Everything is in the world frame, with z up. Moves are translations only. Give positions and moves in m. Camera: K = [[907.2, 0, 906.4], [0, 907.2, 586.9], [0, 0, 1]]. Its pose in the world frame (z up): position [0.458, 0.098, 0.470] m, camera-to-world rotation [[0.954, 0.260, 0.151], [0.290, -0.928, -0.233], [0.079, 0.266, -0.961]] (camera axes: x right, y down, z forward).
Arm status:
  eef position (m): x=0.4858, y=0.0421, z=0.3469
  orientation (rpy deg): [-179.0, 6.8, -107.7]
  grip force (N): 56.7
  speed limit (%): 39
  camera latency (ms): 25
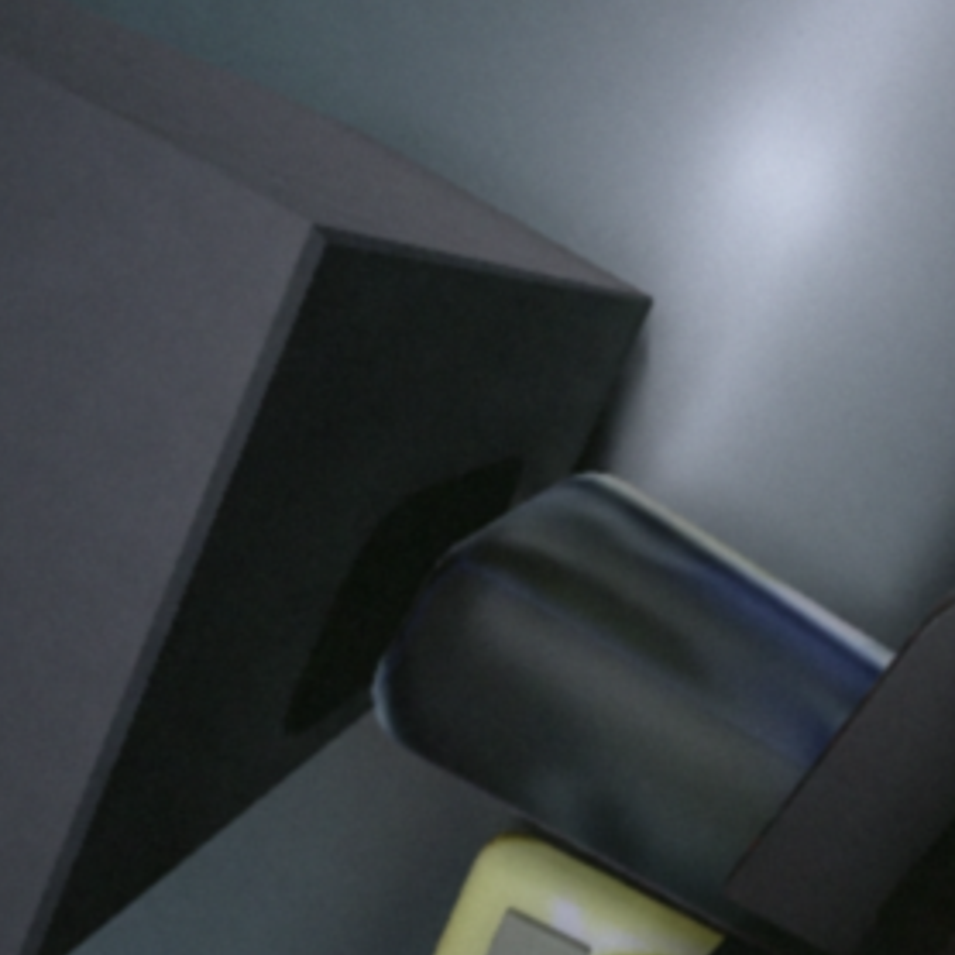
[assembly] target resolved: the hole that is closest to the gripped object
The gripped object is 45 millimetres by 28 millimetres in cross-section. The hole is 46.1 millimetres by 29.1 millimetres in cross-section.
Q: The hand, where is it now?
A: x=0.4858, y=0.0421, z=0.3469

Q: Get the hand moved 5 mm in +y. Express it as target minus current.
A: x=0.0000, y=0.0050, z=0.0000
